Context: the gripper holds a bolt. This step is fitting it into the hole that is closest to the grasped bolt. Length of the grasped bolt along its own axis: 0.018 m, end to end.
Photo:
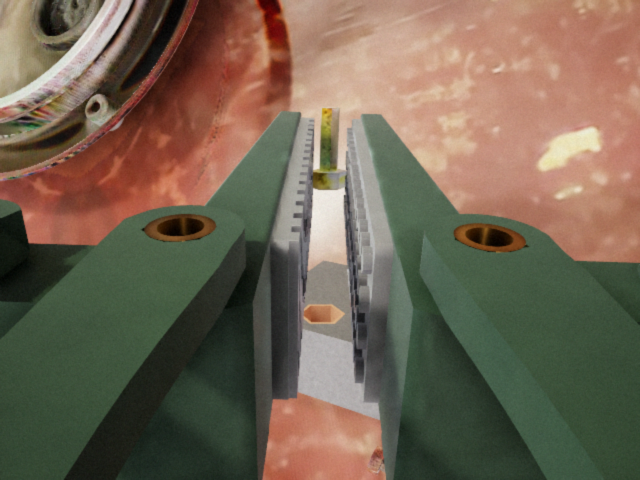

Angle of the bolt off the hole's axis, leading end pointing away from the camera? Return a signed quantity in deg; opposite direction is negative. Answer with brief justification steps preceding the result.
Leading end at [327, 187]
10 mm back along its center line: [327, 142]
If it were straight, that would be at [327, 143]
The difference has a component of 0.7 px further from the camera
At about 0.82 px/mm, that's 0.7 / 0.82 = 0.9 mm
Its back end leans asin(0.9 / 10) = 5° that way, so its leading end points nearer to the camera
=> -5
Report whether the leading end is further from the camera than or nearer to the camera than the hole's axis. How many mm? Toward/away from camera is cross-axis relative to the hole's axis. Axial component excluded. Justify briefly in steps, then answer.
Leading end at [327, 187], hole at [321, 313]
Gap along the axis ≈ 34.1 mm
Pushed straight in, it lands at [329, 319]
Its miss has a component of 6.0 px nearer to the camera
Scale that way ≈ 1.93 px/mm
Offset = 6.0 / 1.93 = 3.1 mm
=> 3.1 mm nearer
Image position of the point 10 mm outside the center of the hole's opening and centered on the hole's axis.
[320, 278]
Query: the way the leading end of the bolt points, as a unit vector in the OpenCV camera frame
[0.02, 0.96, 0.27]
